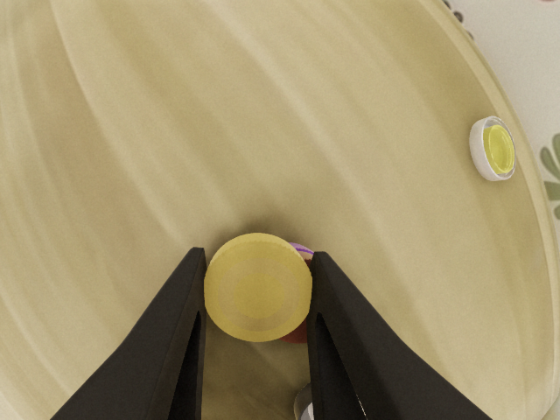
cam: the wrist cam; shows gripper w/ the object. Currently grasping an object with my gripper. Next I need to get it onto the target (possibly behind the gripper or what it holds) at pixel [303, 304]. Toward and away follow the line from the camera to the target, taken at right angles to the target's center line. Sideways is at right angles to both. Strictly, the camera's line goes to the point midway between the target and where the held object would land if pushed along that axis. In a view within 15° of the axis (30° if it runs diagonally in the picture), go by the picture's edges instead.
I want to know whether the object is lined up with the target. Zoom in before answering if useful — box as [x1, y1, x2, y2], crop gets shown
[120, 80, 410, 370]
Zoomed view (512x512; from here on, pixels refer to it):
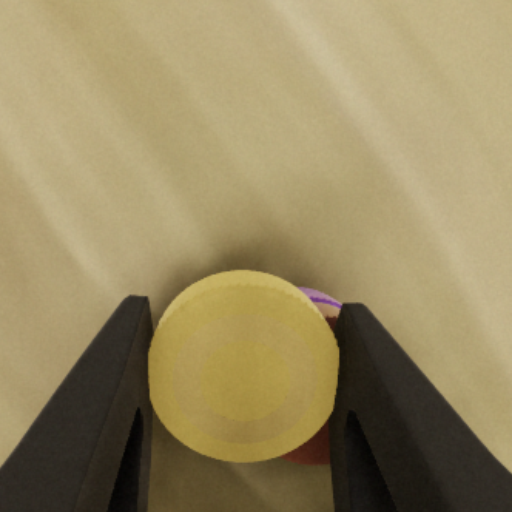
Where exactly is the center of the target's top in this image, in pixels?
(324, 396)
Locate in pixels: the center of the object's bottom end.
(242, 356)
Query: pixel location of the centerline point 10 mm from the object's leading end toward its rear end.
(245, 382)
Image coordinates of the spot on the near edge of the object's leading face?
(207, 276)
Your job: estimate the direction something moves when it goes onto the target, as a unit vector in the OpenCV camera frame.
[-0.13, 0.00, 0.99]
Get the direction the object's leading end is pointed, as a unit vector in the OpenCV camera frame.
[-0.12, -0.11, 0.99]
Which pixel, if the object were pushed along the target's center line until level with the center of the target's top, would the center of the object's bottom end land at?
(241, 352)
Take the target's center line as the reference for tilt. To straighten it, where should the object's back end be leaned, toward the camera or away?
It should be leaned toward the camera.
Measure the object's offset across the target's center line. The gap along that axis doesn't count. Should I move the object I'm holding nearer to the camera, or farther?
I should move it farther.
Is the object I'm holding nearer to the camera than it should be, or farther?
It's nearer than it should be.
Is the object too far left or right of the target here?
left
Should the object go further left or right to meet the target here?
right
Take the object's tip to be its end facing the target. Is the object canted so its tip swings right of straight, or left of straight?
Right
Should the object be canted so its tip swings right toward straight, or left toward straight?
Left
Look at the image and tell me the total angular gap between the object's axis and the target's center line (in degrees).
6 deg
